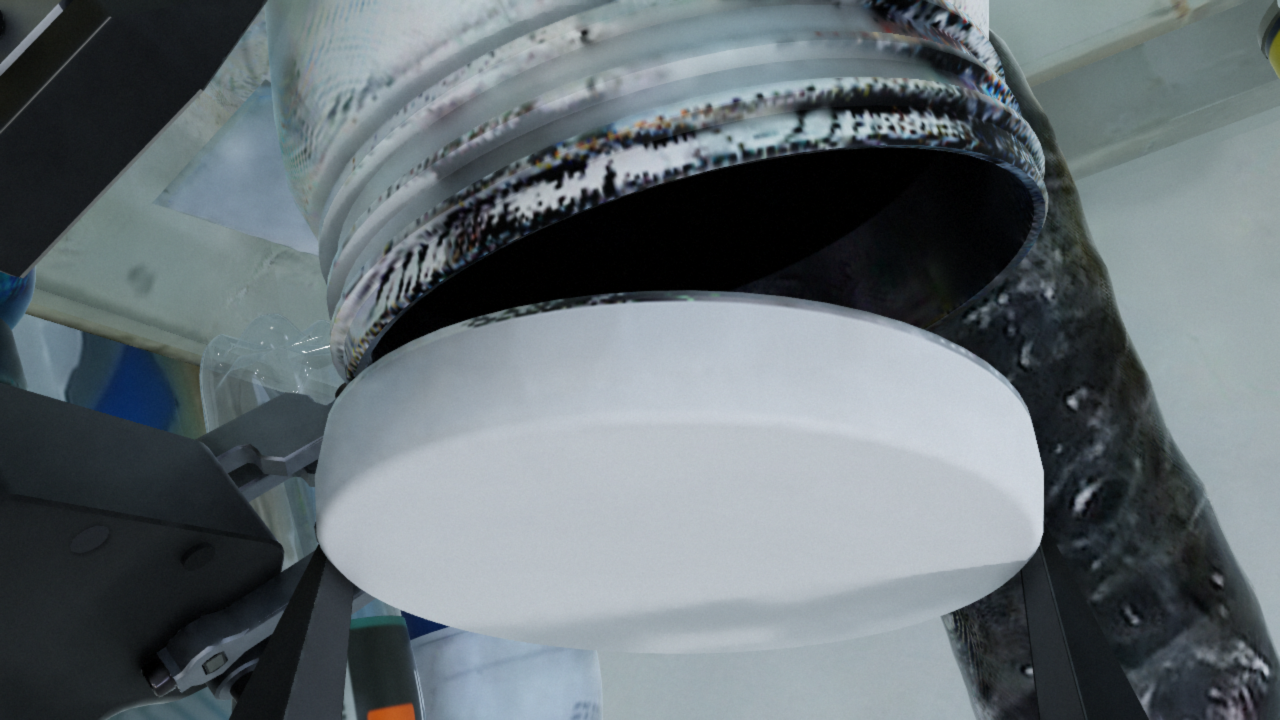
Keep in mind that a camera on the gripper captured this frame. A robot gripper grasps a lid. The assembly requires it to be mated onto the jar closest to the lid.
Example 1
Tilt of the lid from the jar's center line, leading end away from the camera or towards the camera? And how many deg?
12 degrees away

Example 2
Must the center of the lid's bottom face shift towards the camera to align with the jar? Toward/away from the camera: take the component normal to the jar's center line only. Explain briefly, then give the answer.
Leading end at (675, 475), jar at (701, 335)
Gap along the axis ≈ 13.8 mm
Pushed straight on, it lands at (648, 376)
Its miss has a component of 25.4 px away from the camera
Scale that way ≈ 2.42 px/mm
Offset = 25.4 / 2.42 = 10.5 mm
=> Yes

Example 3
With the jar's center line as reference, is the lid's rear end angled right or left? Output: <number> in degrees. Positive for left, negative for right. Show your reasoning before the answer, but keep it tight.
Leading end at (675, 475)
10 mm back along its center line: (675, 550)
If it were straight, that would be at (695, 551)
The difference has a component of 18.1 px left
At about 8.02 px/mm, that's 18.1 / 8.02 = 2.3 mm
Its rear end leans asin(2.3 / 10) = 13° that way, so its leading end points right
=> 13
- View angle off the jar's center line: 71 degrees
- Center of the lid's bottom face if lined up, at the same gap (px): (732, 441)
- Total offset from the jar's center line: 13.1 mm
